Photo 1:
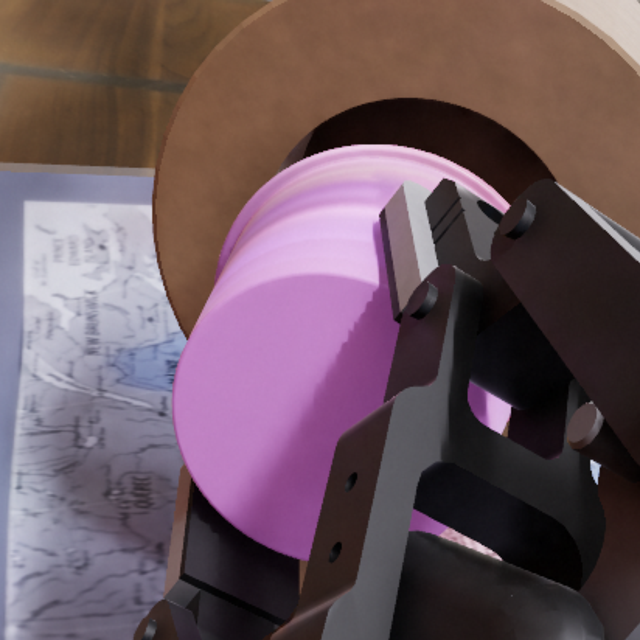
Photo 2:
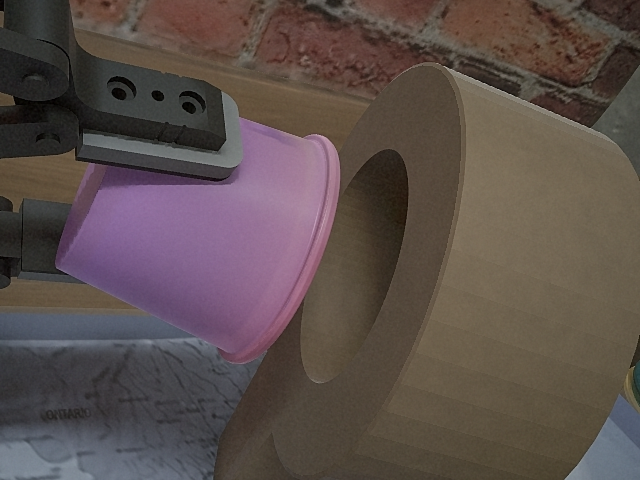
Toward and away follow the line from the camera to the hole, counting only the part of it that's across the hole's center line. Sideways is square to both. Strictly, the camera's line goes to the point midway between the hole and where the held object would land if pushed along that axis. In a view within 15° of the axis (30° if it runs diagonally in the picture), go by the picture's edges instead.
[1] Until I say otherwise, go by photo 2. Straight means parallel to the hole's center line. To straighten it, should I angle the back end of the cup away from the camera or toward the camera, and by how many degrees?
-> Away from the camera, 5 degrees
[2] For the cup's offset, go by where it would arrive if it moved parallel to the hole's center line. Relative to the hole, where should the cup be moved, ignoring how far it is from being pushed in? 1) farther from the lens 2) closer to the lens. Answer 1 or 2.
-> 2
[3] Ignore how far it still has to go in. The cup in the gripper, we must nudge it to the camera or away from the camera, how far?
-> To the camera, 4 mm.
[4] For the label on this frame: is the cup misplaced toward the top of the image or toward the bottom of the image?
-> Bottom
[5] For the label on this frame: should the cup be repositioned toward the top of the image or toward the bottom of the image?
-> Top
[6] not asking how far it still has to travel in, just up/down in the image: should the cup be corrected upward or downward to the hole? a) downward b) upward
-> b
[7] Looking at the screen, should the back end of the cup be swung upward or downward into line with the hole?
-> downward
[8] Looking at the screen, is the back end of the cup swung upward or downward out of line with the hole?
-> upward
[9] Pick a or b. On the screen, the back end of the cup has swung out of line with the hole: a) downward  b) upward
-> b
